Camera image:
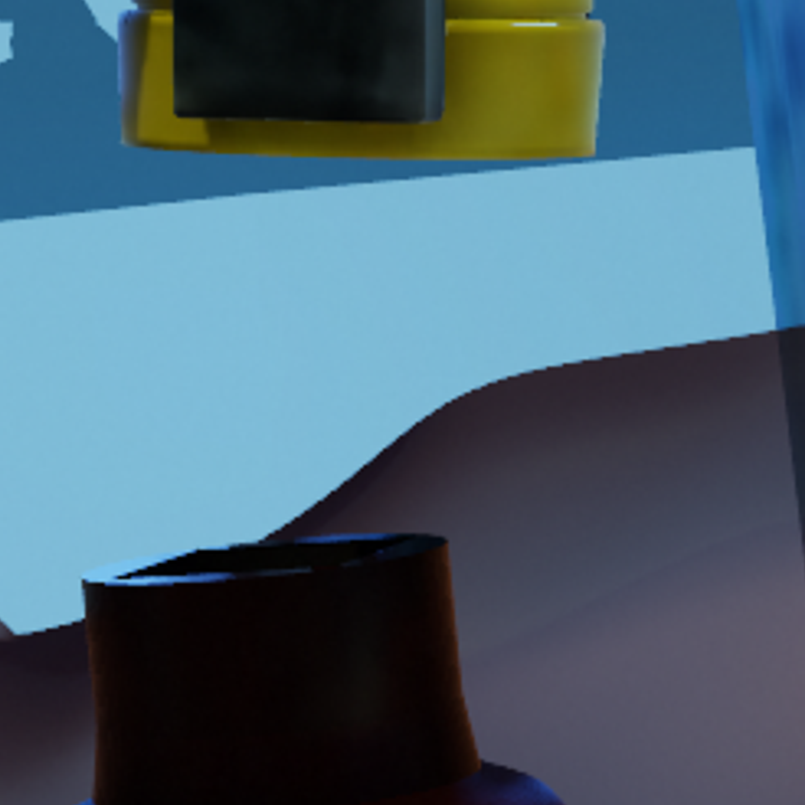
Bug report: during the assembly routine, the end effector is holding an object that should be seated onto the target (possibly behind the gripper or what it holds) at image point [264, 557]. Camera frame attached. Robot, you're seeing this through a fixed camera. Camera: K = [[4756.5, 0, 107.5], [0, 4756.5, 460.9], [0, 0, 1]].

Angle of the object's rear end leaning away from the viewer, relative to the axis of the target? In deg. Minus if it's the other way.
-2
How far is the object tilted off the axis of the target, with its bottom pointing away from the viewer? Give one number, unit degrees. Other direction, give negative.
2
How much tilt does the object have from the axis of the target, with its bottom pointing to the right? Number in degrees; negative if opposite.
-7
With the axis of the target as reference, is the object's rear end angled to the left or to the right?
right
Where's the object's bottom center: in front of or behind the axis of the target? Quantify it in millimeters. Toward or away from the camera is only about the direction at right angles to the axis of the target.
Hard to tell from this view: somewhere between 8 mm in front and 5 mm behind. A closer look or another angle would help.
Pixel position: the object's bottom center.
(357, 148)
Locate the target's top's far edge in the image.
(265, 540)
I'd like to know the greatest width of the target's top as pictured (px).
368 px
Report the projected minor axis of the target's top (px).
36 px
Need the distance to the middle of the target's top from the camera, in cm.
40.9 cm
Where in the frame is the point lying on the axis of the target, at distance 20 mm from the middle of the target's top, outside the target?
(241, 326)
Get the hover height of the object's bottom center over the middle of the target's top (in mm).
34 mm
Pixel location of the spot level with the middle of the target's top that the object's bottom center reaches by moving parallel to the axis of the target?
(396, 548)
